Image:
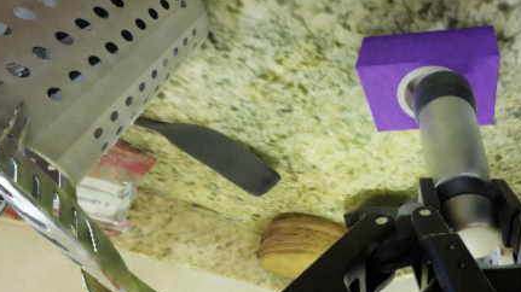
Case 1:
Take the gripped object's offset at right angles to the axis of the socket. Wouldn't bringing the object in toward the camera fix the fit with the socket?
No

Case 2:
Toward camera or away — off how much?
22.4 mm toward the camera.

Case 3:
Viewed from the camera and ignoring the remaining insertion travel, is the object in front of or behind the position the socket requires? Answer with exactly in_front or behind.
in_front

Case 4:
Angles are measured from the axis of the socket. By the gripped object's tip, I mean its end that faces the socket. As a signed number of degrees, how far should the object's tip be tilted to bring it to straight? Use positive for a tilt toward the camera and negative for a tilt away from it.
+11°

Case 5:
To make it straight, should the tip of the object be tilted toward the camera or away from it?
The tip should be tilted 11° toward the camera.

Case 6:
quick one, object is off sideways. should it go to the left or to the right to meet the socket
to the left

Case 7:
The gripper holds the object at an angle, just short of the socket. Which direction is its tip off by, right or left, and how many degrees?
Left, 5 degrees
